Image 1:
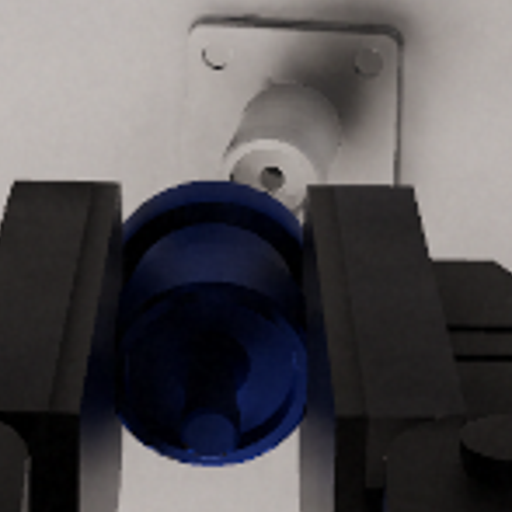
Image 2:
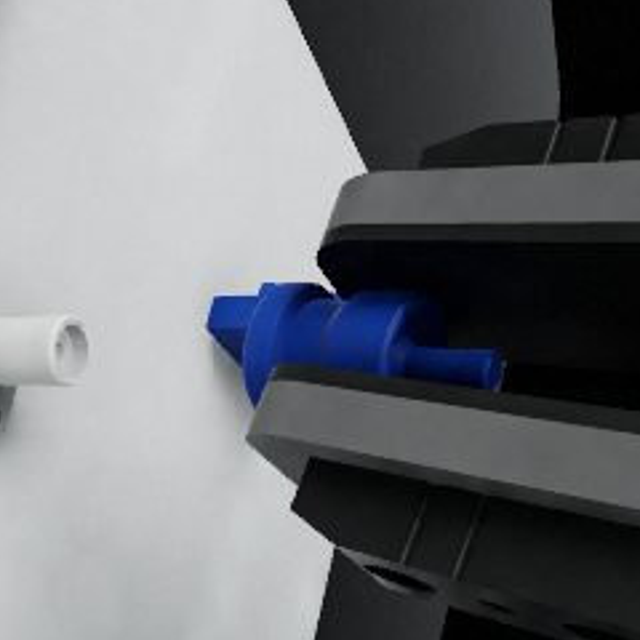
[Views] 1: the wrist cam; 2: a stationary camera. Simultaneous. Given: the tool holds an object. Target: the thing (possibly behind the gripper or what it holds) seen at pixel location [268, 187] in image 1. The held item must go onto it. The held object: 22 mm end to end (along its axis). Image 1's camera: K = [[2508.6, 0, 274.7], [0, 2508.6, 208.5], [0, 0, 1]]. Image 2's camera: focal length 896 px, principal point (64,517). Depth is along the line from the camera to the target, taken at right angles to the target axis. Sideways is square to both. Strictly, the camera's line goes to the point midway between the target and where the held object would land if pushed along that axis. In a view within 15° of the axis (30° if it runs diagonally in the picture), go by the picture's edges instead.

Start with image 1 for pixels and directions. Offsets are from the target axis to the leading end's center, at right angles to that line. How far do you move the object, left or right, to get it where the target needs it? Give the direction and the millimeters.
1.3 mm right

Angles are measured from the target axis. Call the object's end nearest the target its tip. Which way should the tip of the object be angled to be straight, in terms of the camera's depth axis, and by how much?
Away from the camera, 3°

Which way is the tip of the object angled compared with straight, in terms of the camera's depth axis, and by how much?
Toward the camera, 3°

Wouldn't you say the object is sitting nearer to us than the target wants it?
Yes

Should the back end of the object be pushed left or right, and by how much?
Left, 10°

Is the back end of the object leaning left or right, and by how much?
Right, 10°
